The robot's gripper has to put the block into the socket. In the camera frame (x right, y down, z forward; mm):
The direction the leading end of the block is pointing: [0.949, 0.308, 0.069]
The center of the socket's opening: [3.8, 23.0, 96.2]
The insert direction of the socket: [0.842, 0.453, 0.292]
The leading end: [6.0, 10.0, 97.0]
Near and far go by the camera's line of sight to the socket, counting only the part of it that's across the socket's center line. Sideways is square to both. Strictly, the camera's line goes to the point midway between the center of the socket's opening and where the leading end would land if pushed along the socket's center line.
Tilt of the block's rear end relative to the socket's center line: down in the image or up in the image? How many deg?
Down, 8°
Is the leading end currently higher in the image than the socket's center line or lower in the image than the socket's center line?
Higher
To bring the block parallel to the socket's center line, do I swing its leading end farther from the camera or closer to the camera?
Farther
